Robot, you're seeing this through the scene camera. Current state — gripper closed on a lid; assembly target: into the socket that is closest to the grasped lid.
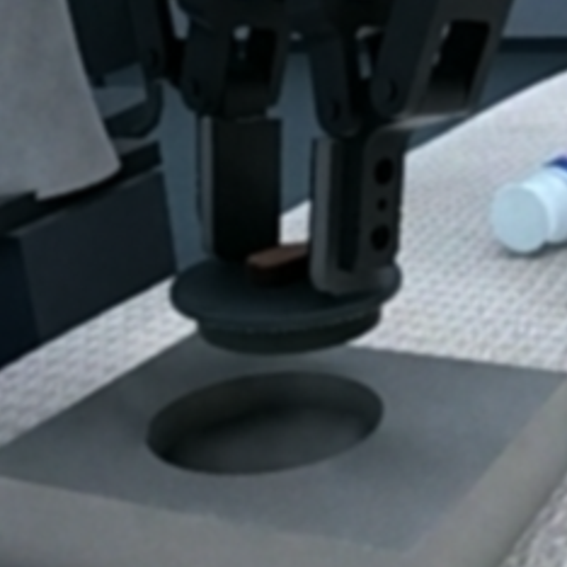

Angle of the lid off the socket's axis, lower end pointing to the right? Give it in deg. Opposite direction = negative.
-1.1
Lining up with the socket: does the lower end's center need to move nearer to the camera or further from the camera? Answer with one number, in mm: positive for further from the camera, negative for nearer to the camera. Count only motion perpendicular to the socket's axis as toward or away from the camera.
-7.7
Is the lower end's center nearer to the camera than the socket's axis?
no
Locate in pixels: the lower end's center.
(290,320)
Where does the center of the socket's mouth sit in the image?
(265,418)
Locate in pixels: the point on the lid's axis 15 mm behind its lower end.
(285,267)
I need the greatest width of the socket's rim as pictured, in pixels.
241 px
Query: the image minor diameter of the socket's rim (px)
99 px
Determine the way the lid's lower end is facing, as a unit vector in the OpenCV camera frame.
[0.03, 0.93, 0.36]
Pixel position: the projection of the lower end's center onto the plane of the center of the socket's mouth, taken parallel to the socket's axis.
(299,402)
